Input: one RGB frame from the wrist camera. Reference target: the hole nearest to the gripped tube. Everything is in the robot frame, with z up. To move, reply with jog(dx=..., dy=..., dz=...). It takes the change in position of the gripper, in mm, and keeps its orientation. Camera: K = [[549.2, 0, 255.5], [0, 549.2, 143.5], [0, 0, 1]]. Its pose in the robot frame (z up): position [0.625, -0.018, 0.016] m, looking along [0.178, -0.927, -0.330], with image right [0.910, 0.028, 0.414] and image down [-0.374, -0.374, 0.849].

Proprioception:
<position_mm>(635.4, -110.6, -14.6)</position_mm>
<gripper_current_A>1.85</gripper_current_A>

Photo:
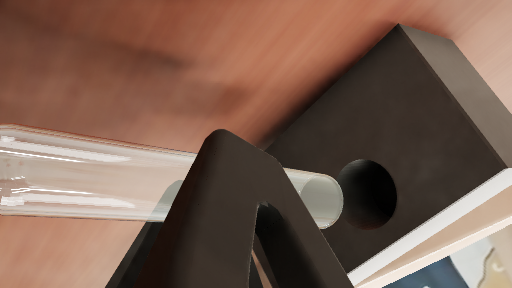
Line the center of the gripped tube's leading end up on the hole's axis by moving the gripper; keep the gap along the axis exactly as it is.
jog(dx=1.1, dy=1.3, dz=0.9)
